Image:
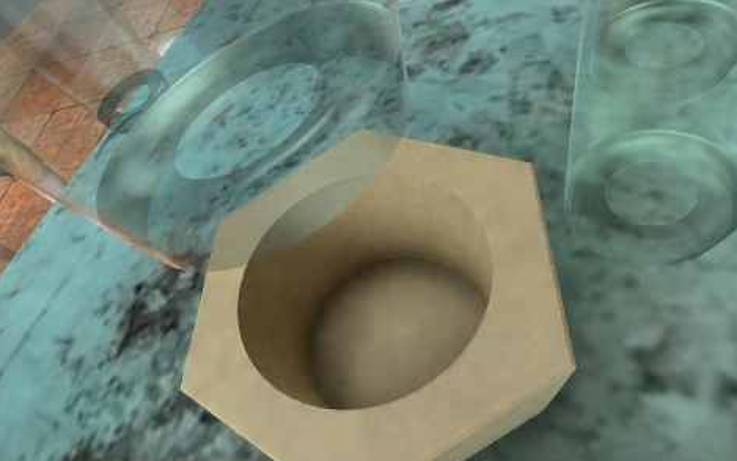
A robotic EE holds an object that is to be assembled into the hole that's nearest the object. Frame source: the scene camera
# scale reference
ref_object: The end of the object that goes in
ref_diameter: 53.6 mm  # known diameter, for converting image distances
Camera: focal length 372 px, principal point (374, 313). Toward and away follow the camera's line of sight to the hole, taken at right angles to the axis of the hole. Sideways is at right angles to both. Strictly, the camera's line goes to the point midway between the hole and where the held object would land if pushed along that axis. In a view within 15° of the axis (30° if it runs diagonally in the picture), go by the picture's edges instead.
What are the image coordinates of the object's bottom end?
(268, 151)
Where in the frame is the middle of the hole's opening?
(354, 275)
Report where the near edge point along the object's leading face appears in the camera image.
(319, 232)
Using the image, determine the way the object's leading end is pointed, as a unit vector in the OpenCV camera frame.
[0.35, 0.49, 0.80]
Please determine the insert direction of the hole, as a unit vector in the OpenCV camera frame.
[0.27, 0.40, 0.88]
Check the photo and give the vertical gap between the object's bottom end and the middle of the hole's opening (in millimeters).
33 mm
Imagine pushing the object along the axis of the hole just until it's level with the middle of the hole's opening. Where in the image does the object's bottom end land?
(342, 263)
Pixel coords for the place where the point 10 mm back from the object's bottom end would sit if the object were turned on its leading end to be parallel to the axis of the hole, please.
(228, 90)
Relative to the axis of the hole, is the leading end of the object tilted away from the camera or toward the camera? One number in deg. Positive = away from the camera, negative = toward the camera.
-8.2
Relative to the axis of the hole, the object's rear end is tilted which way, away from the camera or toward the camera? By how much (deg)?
Away, 8.2°
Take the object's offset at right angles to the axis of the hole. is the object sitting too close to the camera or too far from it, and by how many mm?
too far from the camera, 5 mm
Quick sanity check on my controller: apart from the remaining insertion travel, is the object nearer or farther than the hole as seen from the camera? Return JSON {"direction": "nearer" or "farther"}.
{"direction": "farther"}
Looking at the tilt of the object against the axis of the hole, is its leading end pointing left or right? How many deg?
Right, 1.0°
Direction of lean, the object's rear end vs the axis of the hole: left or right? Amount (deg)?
Left, 1.0°
